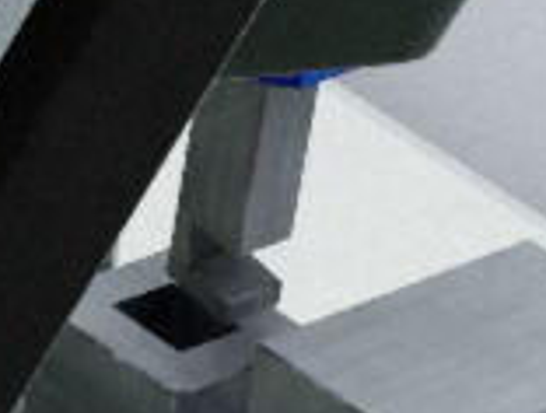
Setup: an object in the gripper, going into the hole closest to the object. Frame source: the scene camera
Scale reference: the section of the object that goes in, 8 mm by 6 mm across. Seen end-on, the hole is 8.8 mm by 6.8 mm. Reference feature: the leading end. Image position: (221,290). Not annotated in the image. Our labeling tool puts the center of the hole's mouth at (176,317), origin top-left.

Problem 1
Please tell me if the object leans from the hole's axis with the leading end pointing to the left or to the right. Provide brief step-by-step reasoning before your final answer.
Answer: Leading end at (221,290)
20 mm back along its center line: (256,91)
If it were straight, that would be at (242,73)
The difference has a component of 15.6 px to the right
At about 12.72 px/mm, that's 15.6 / 12.72 = 1.2 mm
Its upper end leans asin(1.2 / 20) = 3° that way, so its leading end points to the left
Final answer: left

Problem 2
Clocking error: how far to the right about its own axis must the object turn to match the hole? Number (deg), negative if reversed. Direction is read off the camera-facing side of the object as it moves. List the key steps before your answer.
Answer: Across its leading end, its midline runs from (192,301) to (250,279)
Matched to the hole, that would run from (193,301) to (250,278)
So it's rolled about 2° to the left
Final answer: 2

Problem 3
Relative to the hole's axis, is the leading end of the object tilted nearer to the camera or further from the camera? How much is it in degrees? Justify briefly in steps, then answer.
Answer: If it were straight, the object would be seen about 59° from end-on
It's seen about 52° from end-on
Its upper end leans 59 - 52 = 7° nearer to the camera, so its leading end points further from the camera
Final answer: 7° further
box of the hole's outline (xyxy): [109, 281, 244, 353]
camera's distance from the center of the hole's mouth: 55.2 cm
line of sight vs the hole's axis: 59°
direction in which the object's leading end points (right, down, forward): [-0.16, 0.76, 0.63]
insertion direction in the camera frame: [-0.10, 0.84, 0.54]
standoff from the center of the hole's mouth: 3.1 mm
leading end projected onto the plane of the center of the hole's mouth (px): (218,322)
